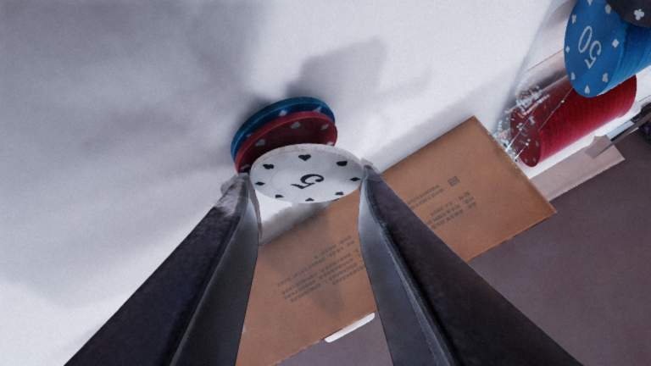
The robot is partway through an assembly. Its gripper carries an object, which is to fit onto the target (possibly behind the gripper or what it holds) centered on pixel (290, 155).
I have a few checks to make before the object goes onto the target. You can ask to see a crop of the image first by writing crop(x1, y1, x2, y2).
crop(190, 60, 420, 290)
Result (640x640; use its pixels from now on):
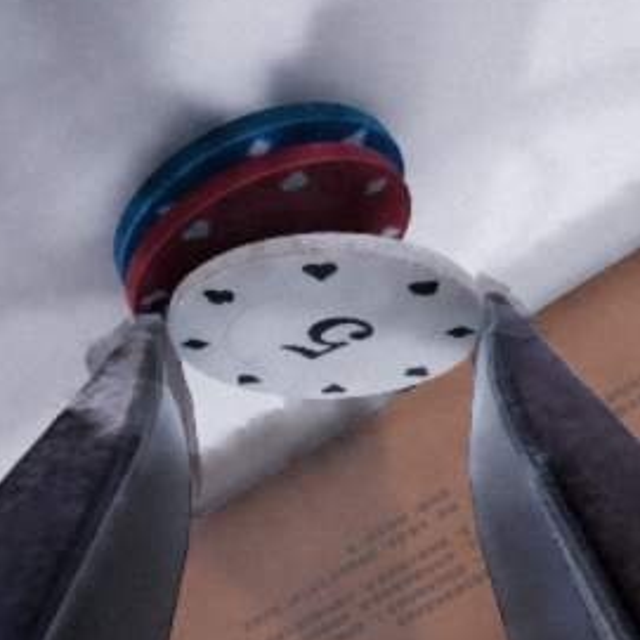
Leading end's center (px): (328, 317)
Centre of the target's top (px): (279, 266)
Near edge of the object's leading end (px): (292, 233)
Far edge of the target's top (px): (311, 324)
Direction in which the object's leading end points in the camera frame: [-0.05, -0.90, 0.44]
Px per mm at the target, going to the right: 7.7
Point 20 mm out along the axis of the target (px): (346, 395)
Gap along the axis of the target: 9.8 mm
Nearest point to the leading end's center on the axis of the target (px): (311, 327)

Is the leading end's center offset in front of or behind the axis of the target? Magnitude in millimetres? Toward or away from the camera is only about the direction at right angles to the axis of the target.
0.1 mm in front

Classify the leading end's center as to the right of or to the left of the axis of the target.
Right

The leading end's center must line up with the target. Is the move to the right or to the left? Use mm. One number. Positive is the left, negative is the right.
2.5

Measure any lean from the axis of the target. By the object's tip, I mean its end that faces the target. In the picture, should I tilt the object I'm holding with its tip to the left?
Yes

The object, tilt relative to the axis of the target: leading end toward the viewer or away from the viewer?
Away

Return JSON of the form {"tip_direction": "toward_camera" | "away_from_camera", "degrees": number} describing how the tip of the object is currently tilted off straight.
{"tip_direction": "away_from_camera", "degrees": 5}
